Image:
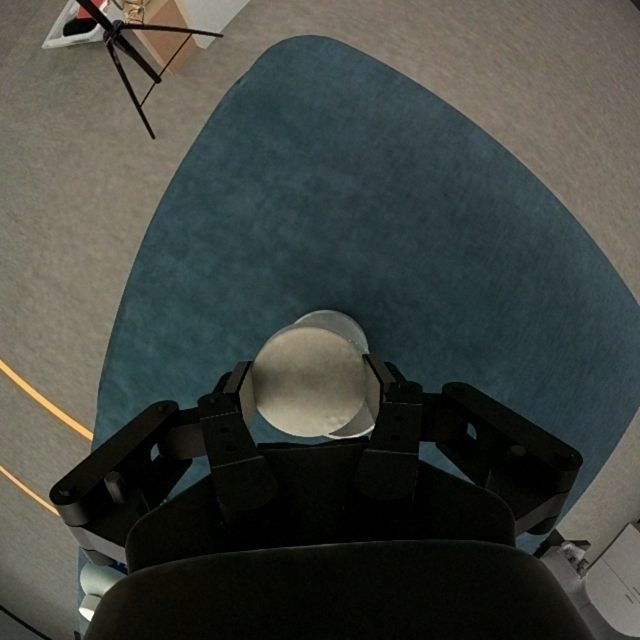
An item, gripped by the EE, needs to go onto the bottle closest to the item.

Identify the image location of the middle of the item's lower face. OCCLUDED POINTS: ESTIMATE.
(308, 372)
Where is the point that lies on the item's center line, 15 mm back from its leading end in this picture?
(309, 382)
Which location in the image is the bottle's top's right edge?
(389, 392)
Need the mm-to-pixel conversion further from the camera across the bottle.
1.6
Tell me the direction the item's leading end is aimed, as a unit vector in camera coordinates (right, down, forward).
[-0.05, -0.15, 0.99]
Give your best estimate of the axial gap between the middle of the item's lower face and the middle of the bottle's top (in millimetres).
2.7 mm
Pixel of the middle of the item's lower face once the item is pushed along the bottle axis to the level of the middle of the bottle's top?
(308, 371)
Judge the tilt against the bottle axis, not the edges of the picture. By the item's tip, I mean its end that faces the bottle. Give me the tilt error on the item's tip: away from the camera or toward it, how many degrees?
Away from the camera, 4°
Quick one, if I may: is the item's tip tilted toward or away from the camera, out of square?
Away
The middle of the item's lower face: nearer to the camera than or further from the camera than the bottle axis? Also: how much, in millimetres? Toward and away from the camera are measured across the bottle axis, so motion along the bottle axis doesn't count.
nearer, 23.1 mm
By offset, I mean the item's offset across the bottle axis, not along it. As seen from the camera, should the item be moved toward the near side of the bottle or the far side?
far
